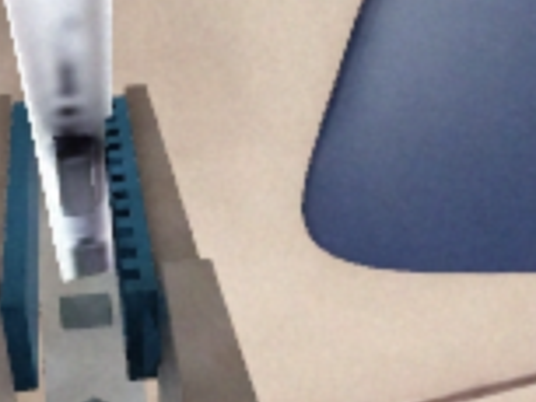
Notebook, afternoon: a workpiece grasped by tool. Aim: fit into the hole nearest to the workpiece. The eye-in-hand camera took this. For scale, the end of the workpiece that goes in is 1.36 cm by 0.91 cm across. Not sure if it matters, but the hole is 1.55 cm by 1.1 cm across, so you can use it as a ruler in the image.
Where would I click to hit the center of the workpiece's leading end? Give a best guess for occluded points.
x=84, y=262
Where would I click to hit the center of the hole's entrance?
x=85, y=311
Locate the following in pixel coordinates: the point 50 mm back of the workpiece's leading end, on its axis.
x=79, y=189
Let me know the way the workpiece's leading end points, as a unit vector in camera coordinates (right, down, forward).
[0.04, 0.34, 0.94]
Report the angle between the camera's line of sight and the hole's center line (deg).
23°
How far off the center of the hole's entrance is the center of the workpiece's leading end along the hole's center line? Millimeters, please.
Hard to tell from this far: about 13 to 38 mm. A closer look would help.
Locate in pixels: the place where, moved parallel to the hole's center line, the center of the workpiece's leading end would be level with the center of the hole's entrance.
x=88, y=308
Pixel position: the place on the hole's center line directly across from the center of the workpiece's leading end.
x=82, y=264
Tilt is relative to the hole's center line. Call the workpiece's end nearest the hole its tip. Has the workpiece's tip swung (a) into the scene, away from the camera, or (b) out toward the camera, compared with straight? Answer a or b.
a
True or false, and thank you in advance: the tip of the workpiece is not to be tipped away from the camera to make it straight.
True
